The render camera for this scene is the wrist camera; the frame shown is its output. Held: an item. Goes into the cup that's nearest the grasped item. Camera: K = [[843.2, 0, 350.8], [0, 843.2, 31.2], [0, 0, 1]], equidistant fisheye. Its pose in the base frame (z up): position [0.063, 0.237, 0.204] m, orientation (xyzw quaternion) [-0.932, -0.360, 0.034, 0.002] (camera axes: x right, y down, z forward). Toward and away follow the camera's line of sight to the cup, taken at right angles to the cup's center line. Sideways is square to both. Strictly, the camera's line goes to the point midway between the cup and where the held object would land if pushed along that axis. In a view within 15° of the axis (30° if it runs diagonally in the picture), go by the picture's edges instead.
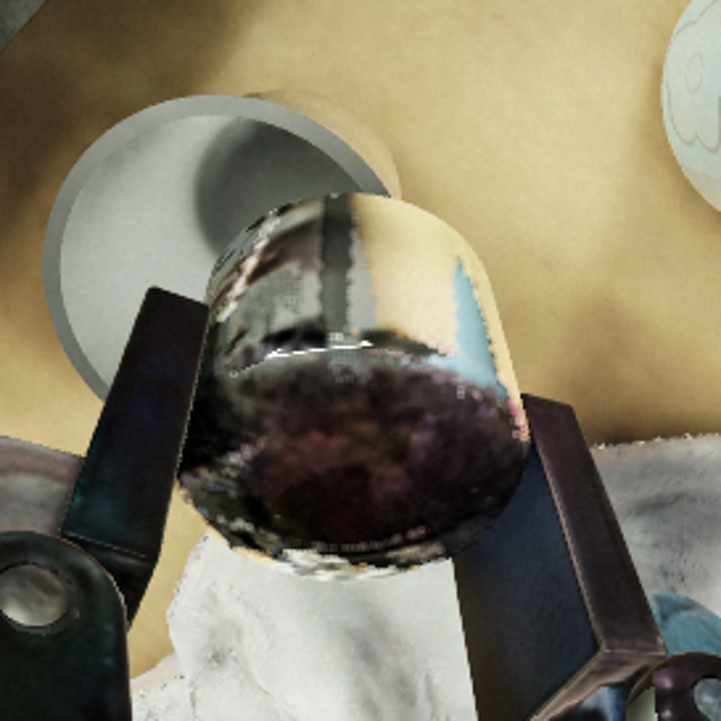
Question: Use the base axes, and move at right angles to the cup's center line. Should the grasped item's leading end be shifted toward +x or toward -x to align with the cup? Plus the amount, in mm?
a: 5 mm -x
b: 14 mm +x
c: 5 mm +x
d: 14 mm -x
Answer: d
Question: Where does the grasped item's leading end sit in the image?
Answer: x=348, y=317
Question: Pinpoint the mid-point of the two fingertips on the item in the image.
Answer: x=342, y=412
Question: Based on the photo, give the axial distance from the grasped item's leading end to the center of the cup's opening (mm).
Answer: 14 mm
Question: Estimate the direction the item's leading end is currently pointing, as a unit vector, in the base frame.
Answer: [-0.24, 0.18, -0.95]
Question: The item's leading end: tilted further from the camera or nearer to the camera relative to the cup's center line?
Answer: Nearer
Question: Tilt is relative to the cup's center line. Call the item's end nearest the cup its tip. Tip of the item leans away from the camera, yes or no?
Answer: No
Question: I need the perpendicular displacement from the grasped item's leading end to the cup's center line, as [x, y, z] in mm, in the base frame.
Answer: [-14.5, -13.6, 0.0]
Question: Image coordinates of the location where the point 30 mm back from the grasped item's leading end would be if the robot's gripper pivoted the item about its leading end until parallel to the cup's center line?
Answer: x=329, y=410
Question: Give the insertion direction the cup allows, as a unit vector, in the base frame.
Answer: [0.00, 0.00, -1.00]
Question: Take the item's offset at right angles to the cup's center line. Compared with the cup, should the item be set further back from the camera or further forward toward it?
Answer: Further back
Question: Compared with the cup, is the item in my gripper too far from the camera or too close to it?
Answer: It's too close to the camera.
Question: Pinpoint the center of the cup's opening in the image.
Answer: x=221, y=286
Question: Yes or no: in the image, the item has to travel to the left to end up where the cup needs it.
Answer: Yes
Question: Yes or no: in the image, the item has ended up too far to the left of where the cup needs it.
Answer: No
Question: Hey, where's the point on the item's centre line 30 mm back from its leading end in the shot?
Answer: x=346, y=481
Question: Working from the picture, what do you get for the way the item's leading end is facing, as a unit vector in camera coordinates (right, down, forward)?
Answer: [0.00, -0.27, 0.96]
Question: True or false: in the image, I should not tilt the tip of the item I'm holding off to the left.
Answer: True
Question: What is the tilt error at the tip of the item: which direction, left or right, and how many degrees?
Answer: Left, 10°
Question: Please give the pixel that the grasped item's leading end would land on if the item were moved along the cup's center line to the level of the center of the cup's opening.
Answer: x=355, y=289
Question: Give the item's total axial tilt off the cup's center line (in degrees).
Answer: 17°
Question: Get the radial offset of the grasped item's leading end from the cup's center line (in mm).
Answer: 20 mm
